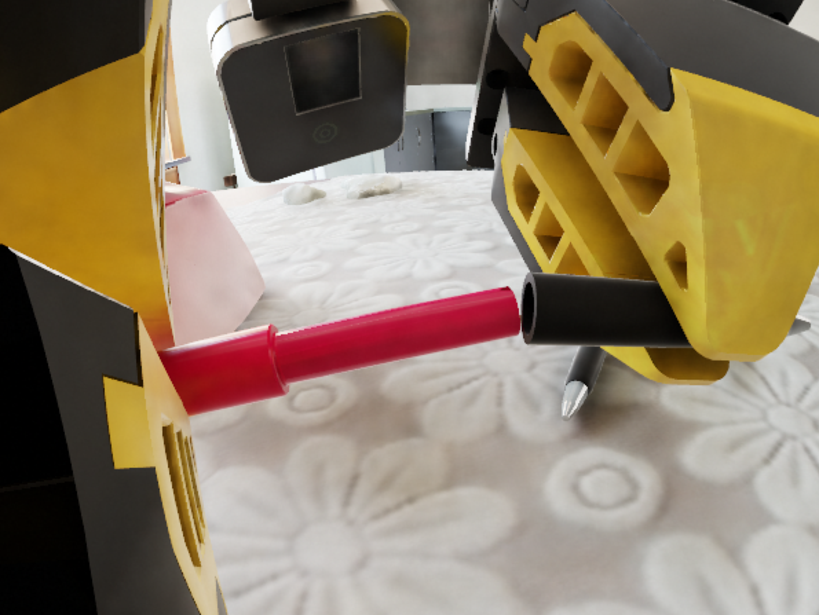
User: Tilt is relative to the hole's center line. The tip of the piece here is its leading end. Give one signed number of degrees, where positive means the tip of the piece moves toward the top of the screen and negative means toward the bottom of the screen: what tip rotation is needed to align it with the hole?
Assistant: -13
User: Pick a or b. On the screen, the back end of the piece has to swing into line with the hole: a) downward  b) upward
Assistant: b
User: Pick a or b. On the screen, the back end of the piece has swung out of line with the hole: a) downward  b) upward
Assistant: a
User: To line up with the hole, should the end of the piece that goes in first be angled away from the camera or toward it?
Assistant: toward
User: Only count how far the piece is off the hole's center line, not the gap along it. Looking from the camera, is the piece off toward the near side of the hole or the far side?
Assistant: Far side
